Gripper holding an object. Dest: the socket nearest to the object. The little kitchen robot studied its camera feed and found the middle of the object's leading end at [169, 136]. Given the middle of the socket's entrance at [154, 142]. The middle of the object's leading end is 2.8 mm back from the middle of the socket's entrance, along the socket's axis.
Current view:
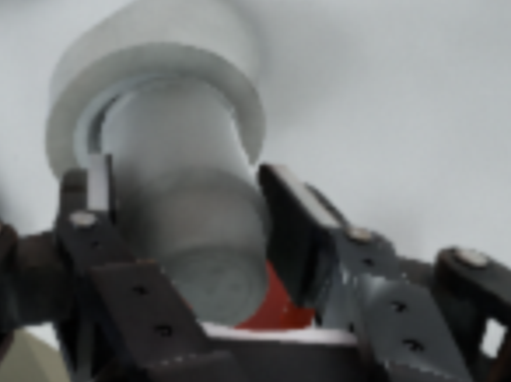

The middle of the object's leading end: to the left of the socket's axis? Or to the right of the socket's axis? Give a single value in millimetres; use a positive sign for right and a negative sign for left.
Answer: 5.3
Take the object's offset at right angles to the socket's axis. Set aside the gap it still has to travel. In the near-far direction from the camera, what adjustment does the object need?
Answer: Move it farther from the camera.
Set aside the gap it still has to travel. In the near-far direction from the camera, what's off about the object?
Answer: It's too near the camera.
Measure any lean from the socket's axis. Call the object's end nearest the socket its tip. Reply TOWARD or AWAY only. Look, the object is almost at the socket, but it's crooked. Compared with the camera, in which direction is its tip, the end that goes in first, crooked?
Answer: AWAY
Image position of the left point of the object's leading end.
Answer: [102, 149]
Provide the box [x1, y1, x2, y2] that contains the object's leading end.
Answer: [101, 74, 238, 193]
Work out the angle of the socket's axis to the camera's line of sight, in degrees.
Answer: 37°
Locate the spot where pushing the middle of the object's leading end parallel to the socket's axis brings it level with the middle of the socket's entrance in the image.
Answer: [167, 131]
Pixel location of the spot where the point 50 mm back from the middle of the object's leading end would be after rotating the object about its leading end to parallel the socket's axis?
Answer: [196, 249]
